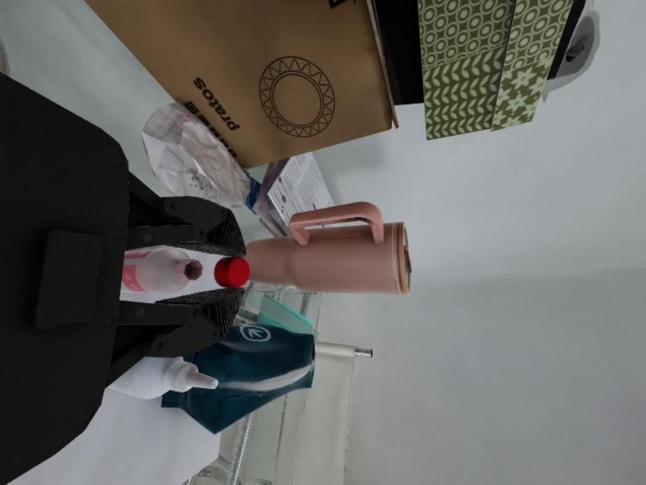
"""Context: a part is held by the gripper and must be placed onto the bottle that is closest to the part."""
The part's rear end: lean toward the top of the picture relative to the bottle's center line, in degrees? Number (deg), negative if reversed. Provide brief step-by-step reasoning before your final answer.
Leading end at x=225, y=272
10 mm back along its center line: x=234, y=272
If it were straight, that would be at x=234, y=271
The difference has a component of 0.1 px toward the bottom of the picture
At about 1.3 px/mm, that's 0.1 / 1.3 = 0.1 mm
Its rear end leans asin(0.1 / 10) = 1° that way, so its leading end points toward the top of the picture
Answer: -1
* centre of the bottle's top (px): x=193, y=269
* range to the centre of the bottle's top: 23.4 cm
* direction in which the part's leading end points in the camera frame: [-0.91, 0.06, 0.41]
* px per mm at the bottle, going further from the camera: 1.1
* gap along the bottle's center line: 36.6 mm
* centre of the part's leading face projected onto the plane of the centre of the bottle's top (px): x=193, y=273
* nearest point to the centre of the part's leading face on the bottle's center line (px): x=225, y=268
